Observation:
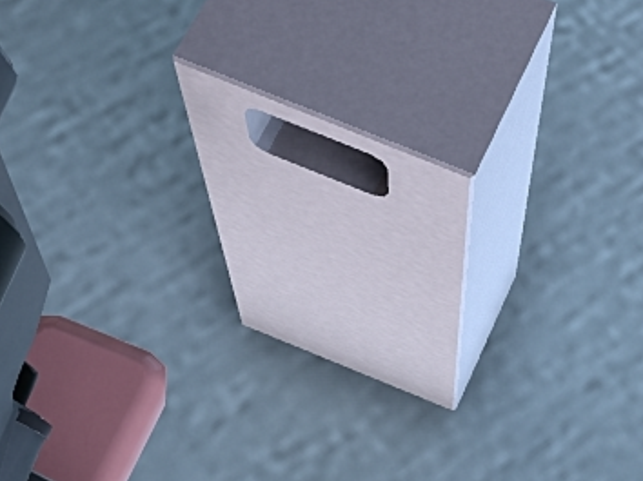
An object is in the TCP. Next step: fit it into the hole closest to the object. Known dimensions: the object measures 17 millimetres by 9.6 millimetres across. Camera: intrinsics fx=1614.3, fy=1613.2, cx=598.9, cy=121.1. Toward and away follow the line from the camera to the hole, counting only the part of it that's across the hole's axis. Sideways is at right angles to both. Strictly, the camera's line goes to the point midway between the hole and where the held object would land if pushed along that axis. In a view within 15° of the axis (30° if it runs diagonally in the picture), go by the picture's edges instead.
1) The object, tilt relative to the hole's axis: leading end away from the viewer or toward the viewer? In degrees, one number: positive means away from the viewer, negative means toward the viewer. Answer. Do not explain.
5
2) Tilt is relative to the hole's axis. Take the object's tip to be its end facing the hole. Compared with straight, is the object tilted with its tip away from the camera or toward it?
It's tilted with its tip away from the camera.
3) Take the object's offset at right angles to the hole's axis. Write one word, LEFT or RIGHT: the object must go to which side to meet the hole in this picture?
RIGHT
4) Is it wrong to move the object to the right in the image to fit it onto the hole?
No
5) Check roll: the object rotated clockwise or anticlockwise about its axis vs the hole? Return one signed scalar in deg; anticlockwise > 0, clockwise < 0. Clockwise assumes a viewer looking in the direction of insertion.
-7
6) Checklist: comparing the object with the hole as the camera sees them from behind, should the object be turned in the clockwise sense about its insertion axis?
No
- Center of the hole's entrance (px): (317, 153)
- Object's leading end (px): (107, 342)
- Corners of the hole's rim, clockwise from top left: (242, 103), (387, 161), (388, 201), (250, 146)
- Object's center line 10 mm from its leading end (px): (64, 422)
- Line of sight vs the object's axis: 72°
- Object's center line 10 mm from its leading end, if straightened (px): (61, 423)
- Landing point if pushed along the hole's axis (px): (236, 116)
